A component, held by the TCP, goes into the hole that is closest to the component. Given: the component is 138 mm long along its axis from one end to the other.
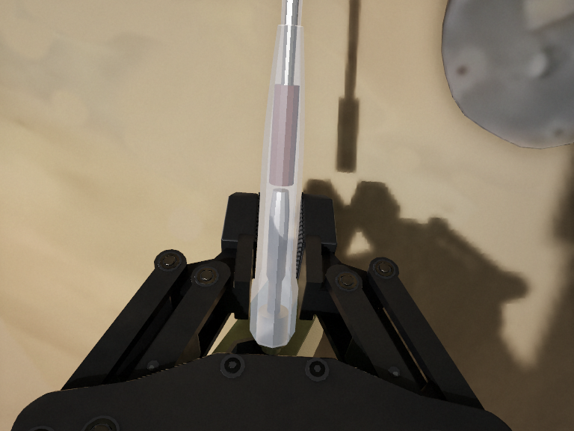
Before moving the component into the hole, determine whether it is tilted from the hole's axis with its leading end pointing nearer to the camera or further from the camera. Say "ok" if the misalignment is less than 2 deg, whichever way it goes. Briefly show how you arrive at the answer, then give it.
If it were straight, the component would be seen about 47° from end-on
It's seen about 55° from end-on
Its back end leans 55 - 47 = 8° further from the camera, so its leading end points nearer to the camera
=> nearer
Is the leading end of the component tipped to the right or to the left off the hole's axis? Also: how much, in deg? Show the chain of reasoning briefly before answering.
Leading end at (271, 350)
50 mm back along its center line: (280, 197)
If it were straight, that would be at (290, 207)
The difference has a component of 11.1 px to the left
At about 3.69 px/mm, that's 11.1 / 3.69 = 3.0 mm
Its back end leans asin(3.0 / 50) = 3° that way, so its leading end points to the right
=> 3 deg right
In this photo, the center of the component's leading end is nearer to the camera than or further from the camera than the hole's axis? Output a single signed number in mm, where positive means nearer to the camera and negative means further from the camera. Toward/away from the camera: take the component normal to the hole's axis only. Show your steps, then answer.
Leading end at (271, 350), hole at (252, 356)
Gap along the axis ≈ 5.5 mm
Pushed straight in, it lands at (269, 363)
Its miss has a component of 5.1 px nearer to the camera
Scale that way ≈ 2.3 px/mm
Offset = 5.1 / 2.3 = 2.2 mm
=> 2.2
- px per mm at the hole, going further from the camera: 2.3
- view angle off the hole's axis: 46 deg
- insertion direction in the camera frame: [-0.12, 0.89, 0.45]
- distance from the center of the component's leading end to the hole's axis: 6.1 mm
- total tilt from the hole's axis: 8 deg
